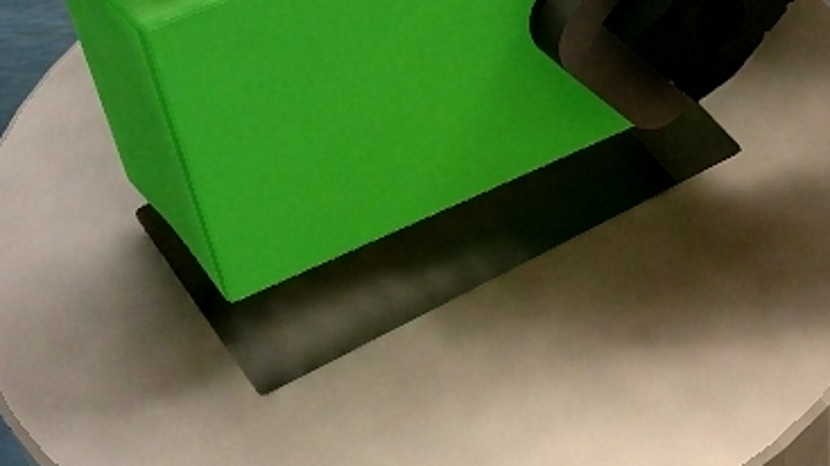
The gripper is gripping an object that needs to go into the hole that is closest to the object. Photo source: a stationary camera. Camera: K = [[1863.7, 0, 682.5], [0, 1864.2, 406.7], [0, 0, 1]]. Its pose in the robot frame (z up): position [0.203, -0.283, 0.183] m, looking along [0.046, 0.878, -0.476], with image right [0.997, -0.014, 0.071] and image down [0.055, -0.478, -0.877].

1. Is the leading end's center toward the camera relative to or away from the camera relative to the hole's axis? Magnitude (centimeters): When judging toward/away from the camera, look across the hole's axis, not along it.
Away, 0.12 cm

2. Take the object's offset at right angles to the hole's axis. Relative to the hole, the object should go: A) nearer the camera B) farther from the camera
A

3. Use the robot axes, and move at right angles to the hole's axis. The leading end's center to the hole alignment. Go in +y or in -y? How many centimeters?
-y, 0.07 cm

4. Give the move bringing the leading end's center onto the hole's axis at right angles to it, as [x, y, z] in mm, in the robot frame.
[2.2, -0.7, 0.0]

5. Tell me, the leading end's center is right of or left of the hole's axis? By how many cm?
Left, 0.20 cm

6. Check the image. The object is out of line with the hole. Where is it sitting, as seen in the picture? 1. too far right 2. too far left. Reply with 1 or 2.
2

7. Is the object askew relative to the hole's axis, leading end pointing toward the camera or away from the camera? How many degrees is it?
Toward, 10.5°

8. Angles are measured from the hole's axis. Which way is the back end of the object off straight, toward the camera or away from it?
Away from the camera, by 10.5°.

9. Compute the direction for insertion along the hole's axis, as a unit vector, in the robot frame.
[0.12, 0.42, -0.90]

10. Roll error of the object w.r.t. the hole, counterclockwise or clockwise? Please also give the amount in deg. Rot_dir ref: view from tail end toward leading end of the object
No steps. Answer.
Counterclockwise, 0.5°
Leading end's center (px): [414, 141]
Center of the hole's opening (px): [439, 180]
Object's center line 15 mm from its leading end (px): [390, 34]
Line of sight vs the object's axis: 56.7°
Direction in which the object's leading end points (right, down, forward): [0.09, 0.73, 0.68]
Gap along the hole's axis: 0.61 cm
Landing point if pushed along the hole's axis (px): [422, 176]
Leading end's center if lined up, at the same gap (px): [432, 144]
